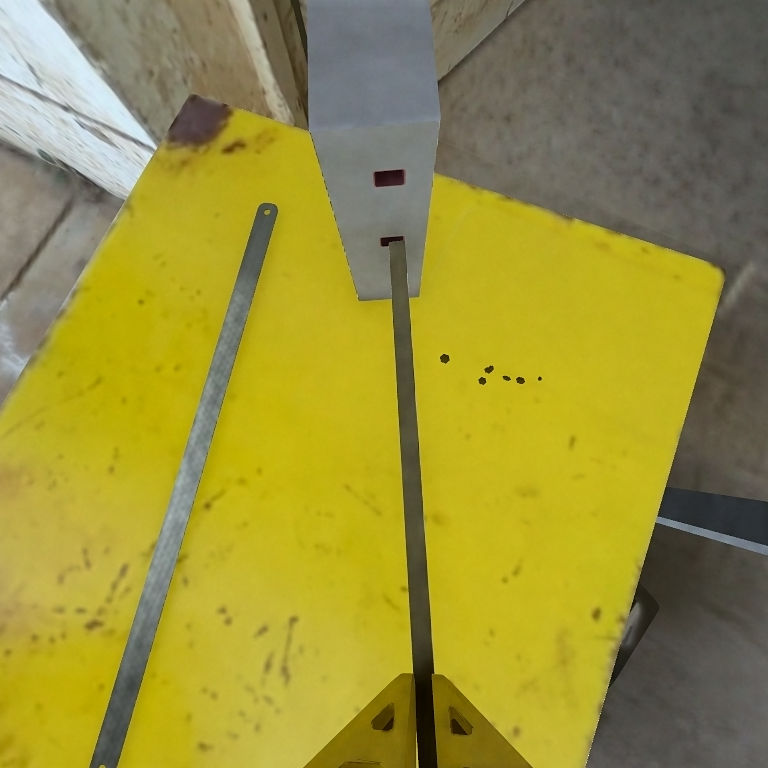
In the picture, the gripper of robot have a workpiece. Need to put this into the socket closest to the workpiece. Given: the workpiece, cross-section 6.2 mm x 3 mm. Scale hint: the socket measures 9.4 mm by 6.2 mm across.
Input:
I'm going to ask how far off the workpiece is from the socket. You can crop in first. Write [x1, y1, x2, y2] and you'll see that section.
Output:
[330, 160, 470, 300]
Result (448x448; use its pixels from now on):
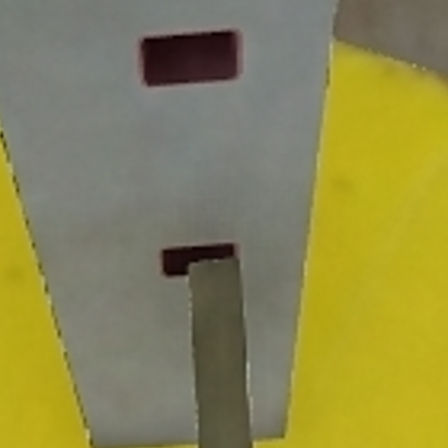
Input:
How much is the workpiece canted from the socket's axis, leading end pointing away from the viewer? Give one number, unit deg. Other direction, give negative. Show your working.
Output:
Leading end at x=214, y=265
10 mm back along its center line: x=219, y=343
If it were straight, that would be at x=219, y=343
The difference has a component of 0.6 px toward the viewer
At about 4.42 px/mm, that's 0.6 / 4.42 = 0.1 mm
Its tail end leans asin(0.1 / 10) = 1° that way, so its leading end points away from the viewer
=> +1
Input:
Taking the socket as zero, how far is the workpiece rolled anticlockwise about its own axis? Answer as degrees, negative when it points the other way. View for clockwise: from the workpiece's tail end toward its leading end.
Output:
+5
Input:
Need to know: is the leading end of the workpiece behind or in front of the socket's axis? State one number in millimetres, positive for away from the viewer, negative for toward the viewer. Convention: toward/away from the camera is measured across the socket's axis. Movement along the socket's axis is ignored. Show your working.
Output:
Leading end at x=214, y=265, socket at x=199, y=260
Gap along the axis ≈ 7.1 mm
Pushed straight in, it lands at x=210, y=211
Its miss has a component of 47.9 px toward the viewer
Scale that way ≈ 4.93 px/mm
Offset = 47.9 / 4.93 = 9.7 mm
=> -9.7
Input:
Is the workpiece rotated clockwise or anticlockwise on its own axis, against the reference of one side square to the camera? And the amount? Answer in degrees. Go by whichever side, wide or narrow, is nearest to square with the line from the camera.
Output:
Anticlockwise, 3°
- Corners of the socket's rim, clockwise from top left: x=161, y=249, x=235, y=243, x=235, y=271, x=164, y=277
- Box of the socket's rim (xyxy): [161, 243, 235, 277]
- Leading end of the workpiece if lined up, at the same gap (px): x=202, y=311
